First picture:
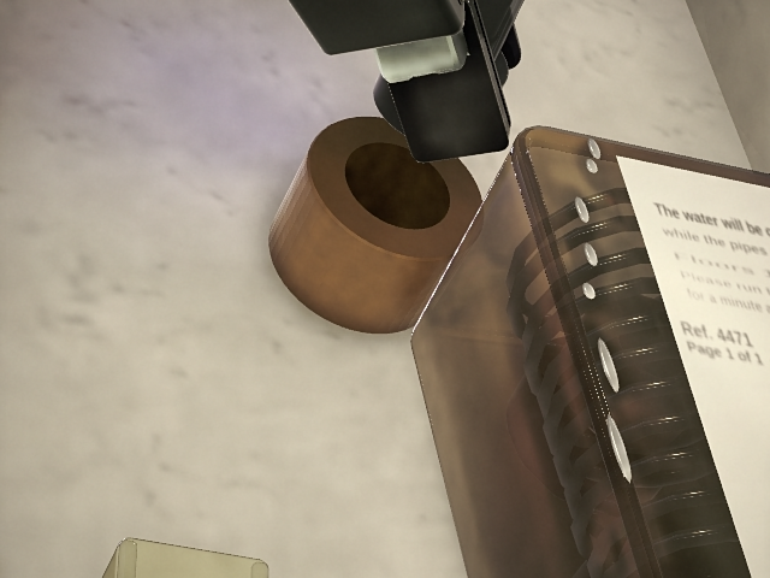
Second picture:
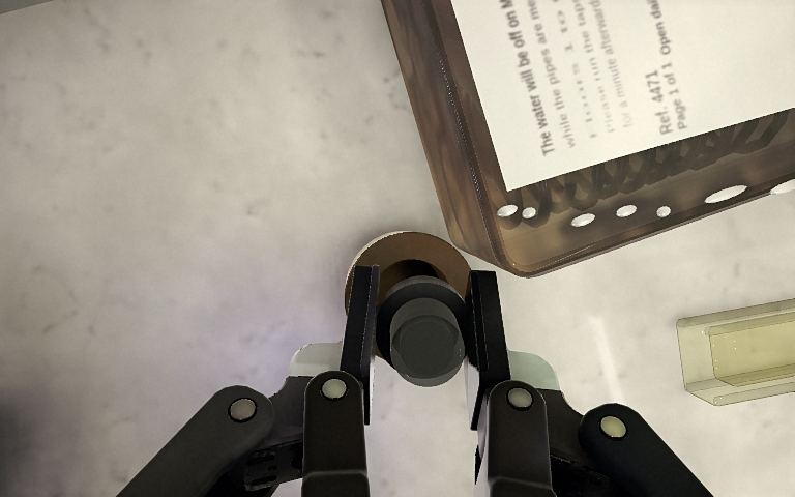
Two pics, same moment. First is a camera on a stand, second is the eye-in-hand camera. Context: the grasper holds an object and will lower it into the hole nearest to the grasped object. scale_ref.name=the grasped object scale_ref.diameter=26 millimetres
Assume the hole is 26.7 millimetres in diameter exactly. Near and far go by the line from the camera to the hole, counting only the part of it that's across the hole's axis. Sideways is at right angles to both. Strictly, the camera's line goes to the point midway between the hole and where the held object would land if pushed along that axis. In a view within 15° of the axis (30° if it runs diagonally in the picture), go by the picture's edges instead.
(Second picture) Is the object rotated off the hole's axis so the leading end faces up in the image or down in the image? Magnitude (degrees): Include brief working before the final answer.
Leading end at (422, 319)
30 mm back along its center line: (425, 342)
If it were straight, that would be at (437, 339)
The difference has a component of 3.1 px down in the image
At about 4.15 px/mm, that's 3.1 / 4.15 = 0.7 mm
Its rear end leans asin(0.7 / 30) = 1° that way, so its leading end points up in the image
Answer: Up, 1°
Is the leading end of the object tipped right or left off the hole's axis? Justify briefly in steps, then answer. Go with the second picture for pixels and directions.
Leading end at (422, 319)
30 mm back along its center line: (425, 342)
If it were straight, that would be at (437, 339)
The difference has a component of 11.4 px left
At about 4.15 px/mm, that's 11.4 / 4.15 = 2.7 mm
Its rear end leans asin(2.7 / 30) = 5° that way, so its leading end points right
Answer: Right
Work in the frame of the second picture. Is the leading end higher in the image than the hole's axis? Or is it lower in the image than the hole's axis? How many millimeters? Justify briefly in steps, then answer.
Leading end at (422, 319), hole at (411, 298)
Gap along the axis ≈ 24.1 mm
Pushed straight in, it lands at (413, 307)
Its miss has a component of 8.8 px down in the image
Scale that way ≈ 3.02 px/mm
Offset = 8.8 / 3.02 = 2.9 mm
Answer: Lower, 2.9 mm
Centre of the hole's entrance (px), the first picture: (397, 185)
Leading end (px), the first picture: (426, 110)
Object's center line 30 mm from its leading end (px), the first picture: (478, 3)
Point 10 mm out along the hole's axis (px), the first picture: (414, 156)
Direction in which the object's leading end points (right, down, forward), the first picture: [-0.35, 0.69, 0.63]
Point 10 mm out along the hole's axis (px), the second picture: (414, 302)
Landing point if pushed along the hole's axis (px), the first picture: (386, 182)
